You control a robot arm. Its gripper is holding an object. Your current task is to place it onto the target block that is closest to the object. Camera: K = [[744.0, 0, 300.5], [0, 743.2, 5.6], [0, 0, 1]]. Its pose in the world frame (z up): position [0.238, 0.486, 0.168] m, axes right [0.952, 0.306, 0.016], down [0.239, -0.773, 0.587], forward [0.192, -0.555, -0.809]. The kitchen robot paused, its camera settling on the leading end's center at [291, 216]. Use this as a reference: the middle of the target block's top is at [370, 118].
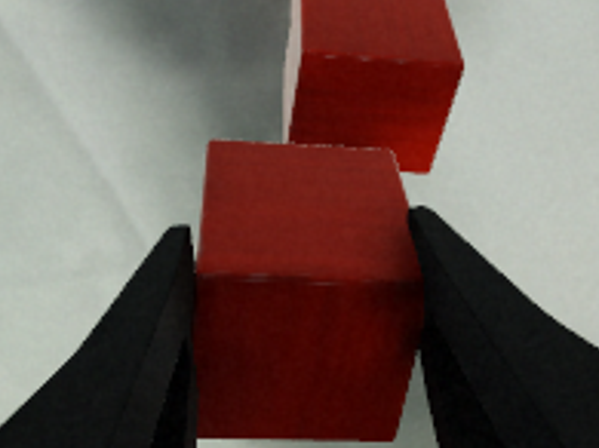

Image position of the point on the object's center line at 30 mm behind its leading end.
[303, 360]
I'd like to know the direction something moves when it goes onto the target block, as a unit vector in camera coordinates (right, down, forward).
[-0.02, -0.59, 0.81]
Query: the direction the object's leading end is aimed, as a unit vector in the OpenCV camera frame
[-0.07, -0.41, 0.91]
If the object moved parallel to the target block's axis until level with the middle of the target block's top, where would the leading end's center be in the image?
[290, 123]
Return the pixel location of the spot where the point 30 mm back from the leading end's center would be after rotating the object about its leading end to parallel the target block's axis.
[292, 388]
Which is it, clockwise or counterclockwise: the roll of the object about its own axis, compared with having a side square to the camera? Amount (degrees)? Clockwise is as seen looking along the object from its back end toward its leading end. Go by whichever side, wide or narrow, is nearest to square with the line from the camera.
clockwise, 10 deg
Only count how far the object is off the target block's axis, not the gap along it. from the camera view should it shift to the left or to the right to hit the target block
to the right
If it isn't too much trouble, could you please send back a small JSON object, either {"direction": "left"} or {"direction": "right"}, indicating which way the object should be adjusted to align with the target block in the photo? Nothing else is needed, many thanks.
{"direction": "right"}
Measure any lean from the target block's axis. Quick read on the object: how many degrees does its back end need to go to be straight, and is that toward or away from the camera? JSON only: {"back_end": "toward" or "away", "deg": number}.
{"back_end": "away", "deg": 12}
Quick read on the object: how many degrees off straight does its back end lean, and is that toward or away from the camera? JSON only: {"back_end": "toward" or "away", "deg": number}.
{"back_end": "toward", "deg": 12}
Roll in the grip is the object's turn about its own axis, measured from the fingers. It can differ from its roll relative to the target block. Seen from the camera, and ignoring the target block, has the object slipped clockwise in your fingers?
Yes
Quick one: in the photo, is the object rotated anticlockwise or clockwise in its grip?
It's rotated clockwise in its grip.
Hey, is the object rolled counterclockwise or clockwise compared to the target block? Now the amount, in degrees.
0 deg
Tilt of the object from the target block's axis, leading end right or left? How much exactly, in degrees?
left, 4 deg
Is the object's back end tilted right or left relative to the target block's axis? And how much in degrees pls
right, 4 deg
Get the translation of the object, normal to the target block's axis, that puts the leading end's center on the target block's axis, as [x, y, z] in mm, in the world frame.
[14.8, 6.0, 0.0]
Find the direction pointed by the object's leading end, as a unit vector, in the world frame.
[0.01, -0.21, -0.98]
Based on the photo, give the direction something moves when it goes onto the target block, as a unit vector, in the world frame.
[0.00, 0.00, -1.00]
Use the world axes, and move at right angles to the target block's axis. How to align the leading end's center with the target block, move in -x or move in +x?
+x
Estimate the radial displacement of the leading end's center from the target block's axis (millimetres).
16.0 mm
